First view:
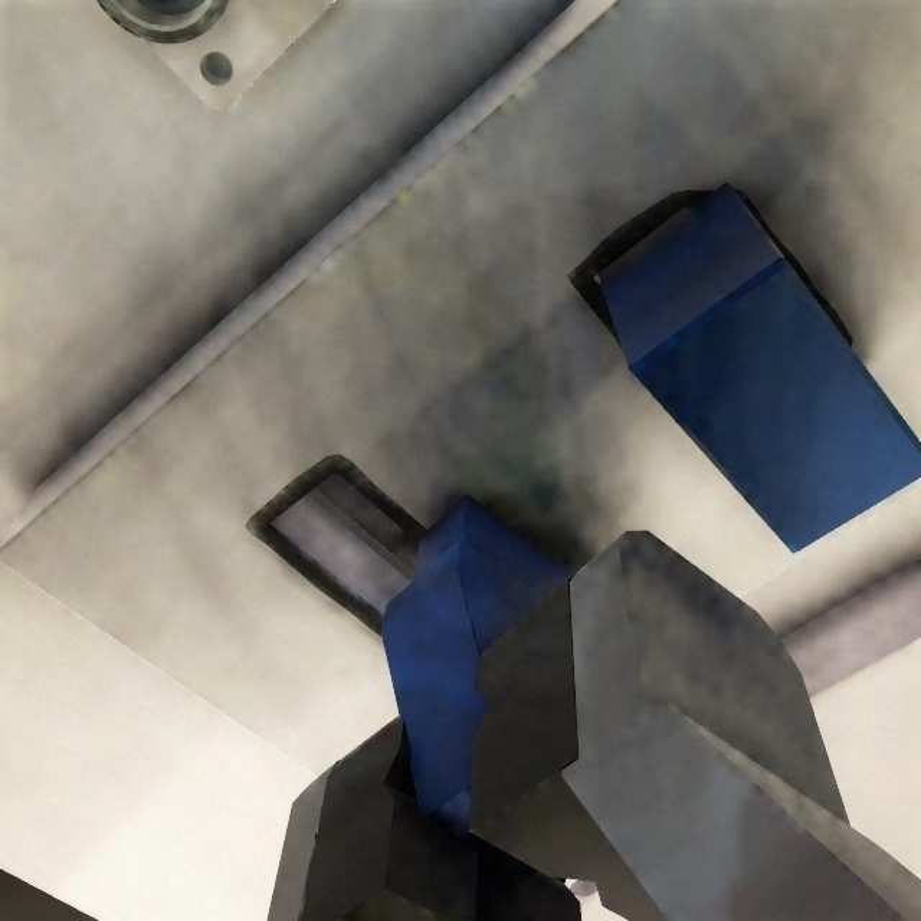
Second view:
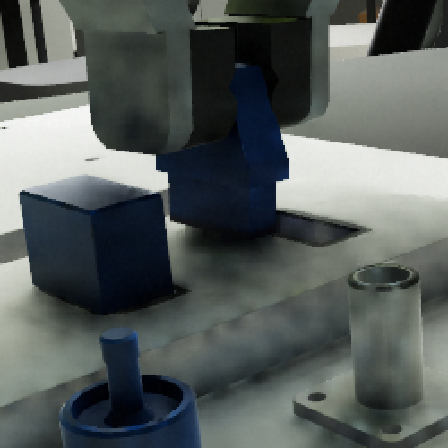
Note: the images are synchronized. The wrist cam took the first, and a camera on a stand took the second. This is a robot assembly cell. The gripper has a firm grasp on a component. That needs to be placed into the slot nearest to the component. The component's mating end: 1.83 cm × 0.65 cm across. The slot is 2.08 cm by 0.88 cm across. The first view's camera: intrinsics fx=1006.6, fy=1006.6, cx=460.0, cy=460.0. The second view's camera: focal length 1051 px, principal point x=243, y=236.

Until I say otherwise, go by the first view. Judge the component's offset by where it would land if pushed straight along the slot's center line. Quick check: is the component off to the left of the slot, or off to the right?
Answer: It's off to the right.

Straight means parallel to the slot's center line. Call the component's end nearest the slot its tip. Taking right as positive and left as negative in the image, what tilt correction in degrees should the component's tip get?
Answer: -4.5°

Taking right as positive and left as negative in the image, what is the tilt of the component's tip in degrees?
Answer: 4.5°

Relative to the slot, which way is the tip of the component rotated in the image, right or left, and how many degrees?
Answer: Right, 4.5 degrees

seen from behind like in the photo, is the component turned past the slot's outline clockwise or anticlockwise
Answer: anticlockwise

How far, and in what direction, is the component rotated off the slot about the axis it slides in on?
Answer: 8.6 degrees counterclockwise

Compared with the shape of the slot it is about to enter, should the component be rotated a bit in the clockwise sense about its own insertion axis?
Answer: Yes
